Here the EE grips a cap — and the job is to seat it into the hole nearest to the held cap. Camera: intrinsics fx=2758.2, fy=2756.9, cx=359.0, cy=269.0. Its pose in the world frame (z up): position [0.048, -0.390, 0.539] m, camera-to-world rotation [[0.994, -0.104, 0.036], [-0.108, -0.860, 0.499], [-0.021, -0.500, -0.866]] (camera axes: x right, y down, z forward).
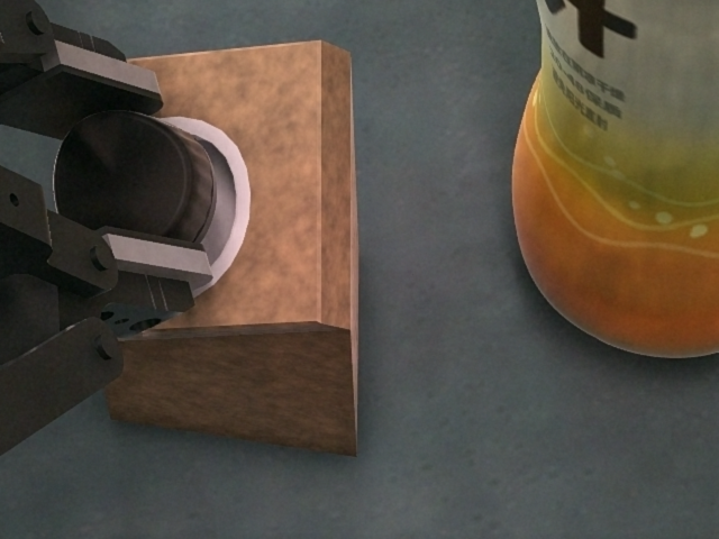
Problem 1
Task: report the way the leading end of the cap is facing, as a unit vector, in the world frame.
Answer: [0.27, 0.29, -0.92]

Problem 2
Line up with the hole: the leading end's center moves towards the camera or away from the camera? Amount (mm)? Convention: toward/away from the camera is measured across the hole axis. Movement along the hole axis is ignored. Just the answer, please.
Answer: 1.6 mm towards

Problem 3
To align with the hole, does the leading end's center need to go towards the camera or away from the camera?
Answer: Towards

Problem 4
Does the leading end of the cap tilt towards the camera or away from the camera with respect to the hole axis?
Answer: Away

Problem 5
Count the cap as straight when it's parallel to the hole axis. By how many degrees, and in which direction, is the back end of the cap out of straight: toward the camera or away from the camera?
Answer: 9°, toward the camera

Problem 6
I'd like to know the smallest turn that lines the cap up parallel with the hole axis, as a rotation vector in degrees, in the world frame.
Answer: [2, -11, -3]

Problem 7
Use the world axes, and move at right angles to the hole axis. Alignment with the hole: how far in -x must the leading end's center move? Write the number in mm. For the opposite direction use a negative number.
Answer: -1.0
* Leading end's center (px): [145, 198]
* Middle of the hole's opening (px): [165, 208]
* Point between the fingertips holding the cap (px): [130, 191]
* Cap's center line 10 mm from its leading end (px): [128, 188]
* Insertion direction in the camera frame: [0.43, 0.11, 0.90]
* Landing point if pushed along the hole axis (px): [160, 202]
